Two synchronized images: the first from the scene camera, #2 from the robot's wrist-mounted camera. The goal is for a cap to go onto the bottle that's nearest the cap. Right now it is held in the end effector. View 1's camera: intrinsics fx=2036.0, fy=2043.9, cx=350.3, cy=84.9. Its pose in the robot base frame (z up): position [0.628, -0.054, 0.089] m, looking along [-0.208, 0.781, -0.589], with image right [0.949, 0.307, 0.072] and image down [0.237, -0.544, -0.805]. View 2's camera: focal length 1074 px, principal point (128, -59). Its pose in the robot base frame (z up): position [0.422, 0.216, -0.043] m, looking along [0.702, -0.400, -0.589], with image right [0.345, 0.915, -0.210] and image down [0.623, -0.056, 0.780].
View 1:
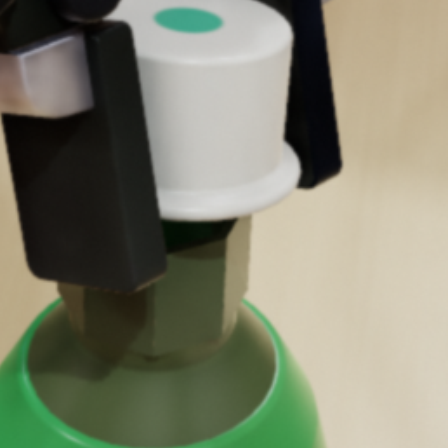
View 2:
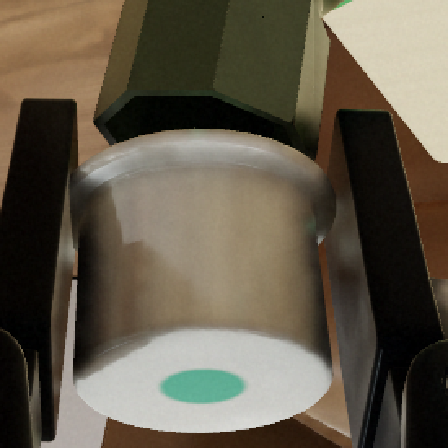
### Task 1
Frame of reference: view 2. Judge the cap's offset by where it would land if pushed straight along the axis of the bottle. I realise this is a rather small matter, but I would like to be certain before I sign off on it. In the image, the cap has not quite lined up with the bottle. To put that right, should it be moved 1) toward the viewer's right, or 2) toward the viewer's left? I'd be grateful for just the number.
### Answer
2
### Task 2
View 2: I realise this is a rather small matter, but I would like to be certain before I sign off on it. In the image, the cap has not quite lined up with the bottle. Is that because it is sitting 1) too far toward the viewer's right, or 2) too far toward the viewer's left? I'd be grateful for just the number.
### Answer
1
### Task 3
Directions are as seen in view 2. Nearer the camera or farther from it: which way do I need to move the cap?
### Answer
Nearer the camera.
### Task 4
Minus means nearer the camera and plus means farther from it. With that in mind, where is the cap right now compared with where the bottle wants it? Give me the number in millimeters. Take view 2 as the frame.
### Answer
+4 mm
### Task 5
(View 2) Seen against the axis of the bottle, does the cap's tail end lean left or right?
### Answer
right
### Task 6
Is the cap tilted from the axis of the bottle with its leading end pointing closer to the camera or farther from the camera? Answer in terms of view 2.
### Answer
farther
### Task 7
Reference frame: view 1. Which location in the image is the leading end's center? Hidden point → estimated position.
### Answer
(177, 168)
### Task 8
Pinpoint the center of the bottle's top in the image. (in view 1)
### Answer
(154, 192)
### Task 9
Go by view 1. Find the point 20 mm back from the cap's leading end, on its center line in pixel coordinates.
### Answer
(187, 42)
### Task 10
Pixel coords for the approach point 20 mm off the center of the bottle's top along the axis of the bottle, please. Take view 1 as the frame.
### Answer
(156, 85)
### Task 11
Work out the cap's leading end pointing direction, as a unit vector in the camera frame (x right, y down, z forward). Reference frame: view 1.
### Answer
[-0.10, 0.92, 0.38]
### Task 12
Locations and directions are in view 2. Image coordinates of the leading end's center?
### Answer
(195, 205)
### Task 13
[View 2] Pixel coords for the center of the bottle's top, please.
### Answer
(202, 144)
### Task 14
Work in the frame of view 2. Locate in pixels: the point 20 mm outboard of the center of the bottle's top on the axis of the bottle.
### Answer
(173, 293)
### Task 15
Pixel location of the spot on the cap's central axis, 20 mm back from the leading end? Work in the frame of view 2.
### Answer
(202, 357)
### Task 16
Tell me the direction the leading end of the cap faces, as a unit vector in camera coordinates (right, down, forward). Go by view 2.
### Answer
[0.00, -0.72, 0.70]
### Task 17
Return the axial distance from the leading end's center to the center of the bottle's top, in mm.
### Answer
7 mm
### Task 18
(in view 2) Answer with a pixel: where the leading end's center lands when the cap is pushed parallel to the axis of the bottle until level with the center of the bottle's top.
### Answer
(204, 159)
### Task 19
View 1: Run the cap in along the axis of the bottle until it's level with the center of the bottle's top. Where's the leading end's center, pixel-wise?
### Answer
(176, 203)
